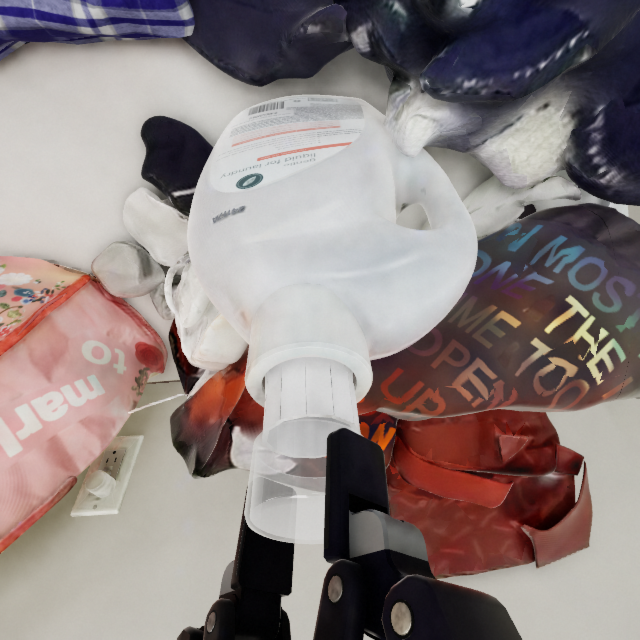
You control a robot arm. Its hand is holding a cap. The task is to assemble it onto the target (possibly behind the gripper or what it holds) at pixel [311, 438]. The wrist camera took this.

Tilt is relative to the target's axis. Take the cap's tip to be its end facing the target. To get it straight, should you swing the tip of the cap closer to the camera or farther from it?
closer

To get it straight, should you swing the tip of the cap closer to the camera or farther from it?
closer

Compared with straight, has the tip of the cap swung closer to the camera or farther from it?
farther

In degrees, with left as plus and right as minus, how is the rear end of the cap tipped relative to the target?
+4°

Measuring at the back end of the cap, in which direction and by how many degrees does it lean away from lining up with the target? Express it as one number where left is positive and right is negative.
+4°
